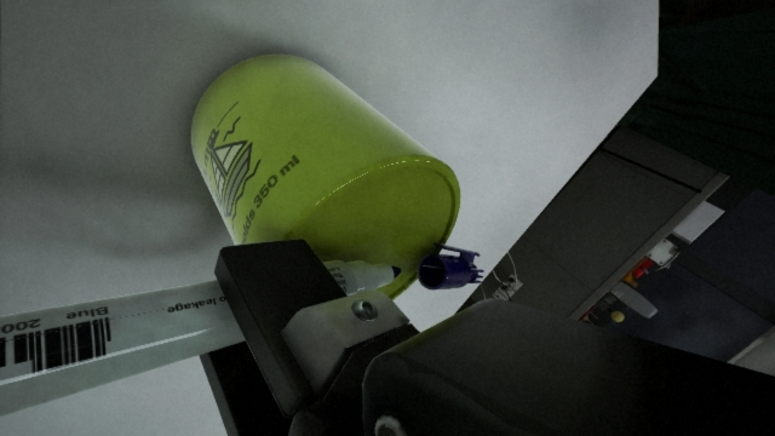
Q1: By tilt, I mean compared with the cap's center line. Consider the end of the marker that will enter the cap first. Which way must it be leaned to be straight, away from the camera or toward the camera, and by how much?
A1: Away from the camera, 3.5°
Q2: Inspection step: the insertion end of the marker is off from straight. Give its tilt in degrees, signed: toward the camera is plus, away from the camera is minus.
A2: 3.5°
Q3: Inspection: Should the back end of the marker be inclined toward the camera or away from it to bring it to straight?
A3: The back end should be inclined 3.5° toward the camera.
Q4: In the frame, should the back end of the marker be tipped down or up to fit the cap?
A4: up
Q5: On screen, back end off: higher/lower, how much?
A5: Lower, 9.5°
